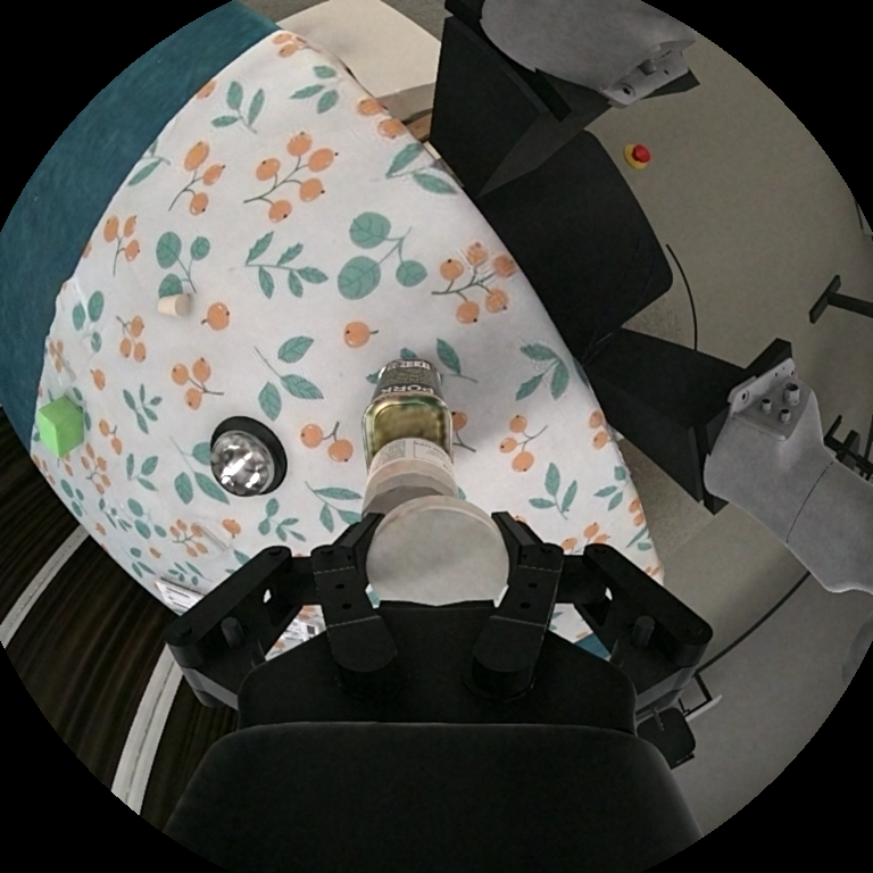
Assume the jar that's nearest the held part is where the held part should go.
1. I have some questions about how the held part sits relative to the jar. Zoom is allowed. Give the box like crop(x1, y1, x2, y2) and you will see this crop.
crop(320, 400, 610, 690)
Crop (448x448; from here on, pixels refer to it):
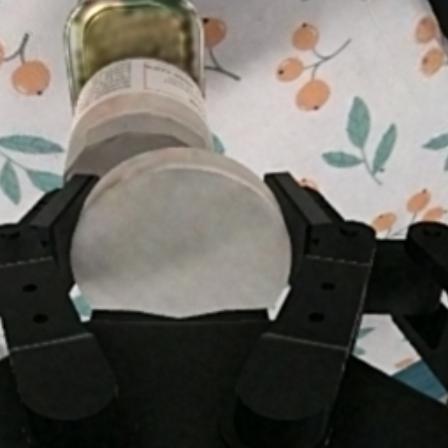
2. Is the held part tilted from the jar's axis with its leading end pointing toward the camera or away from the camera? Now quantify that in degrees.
away, 15 degrees
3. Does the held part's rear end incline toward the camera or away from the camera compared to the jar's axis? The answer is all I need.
toward
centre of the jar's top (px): (141, 198)
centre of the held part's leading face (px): (181, 242)
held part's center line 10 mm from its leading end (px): (180, 262)
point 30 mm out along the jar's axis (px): (142, 273)
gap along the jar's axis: 21.7 mm
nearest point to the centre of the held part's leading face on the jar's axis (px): (141, 250)
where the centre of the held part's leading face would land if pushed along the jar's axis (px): (176, 191)
